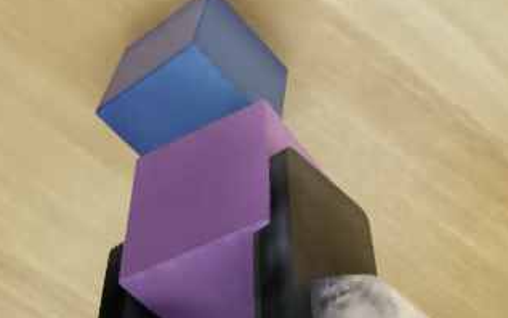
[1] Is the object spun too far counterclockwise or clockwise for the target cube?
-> Clockwise
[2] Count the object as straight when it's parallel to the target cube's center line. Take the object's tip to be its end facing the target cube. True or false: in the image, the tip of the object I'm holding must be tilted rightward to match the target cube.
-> True
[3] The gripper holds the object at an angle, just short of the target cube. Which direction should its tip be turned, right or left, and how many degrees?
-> Right, 7 degrees
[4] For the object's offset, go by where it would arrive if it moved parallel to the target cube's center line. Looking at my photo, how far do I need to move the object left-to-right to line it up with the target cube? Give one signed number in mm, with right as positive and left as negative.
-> -11.1 mm
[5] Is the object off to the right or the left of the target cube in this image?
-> The right
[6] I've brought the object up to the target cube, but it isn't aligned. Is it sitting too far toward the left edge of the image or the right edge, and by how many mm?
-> The right edge, 11.1 mm
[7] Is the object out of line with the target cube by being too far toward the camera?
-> Yes
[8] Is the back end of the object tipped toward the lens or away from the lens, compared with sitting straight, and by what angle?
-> Away from the lens, 7°
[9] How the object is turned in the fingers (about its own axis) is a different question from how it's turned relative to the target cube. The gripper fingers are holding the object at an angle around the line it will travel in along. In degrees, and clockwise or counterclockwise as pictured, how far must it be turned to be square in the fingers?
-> 8 degrees, counterclockwise
